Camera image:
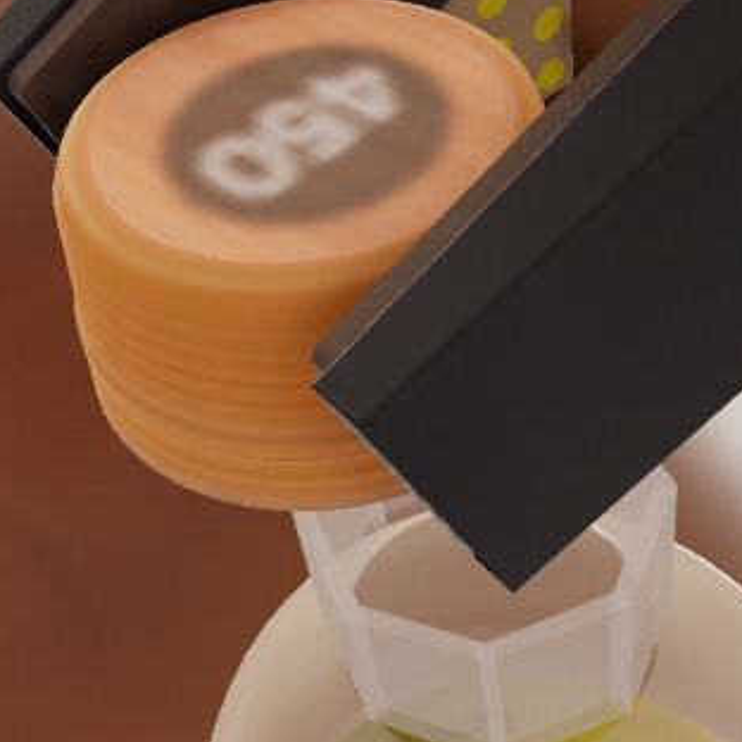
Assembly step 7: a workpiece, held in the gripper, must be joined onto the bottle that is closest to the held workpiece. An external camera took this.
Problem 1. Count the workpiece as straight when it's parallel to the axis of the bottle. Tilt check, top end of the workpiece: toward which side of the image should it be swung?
Left

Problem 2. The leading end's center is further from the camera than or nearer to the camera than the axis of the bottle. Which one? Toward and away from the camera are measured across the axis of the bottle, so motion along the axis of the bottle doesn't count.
Further

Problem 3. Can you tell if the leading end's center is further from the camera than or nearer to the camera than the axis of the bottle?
Further

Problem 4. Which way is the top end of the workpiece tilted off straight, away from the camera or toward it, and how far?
Away from the camera, 2 degrees

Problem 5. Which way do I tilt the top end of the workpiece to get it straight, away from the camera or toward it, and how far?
Toward the camera, 2 degrees
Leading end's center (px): (315, 339)
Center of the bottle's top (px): (477, 498)
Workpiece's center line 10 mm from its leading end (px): (304, 231)
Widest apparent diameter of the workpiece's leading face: 455 px
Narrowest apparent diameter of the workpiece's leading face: 318 px
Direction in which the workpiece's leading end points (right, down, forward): [0.17, 0.65, 0.74]
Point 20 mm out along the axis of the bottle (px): (453, 306)
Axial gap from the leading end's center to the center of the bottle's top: 10 mm
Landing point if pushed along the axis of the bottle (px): (337, 431)
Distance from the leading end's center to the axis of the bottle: 12 mm
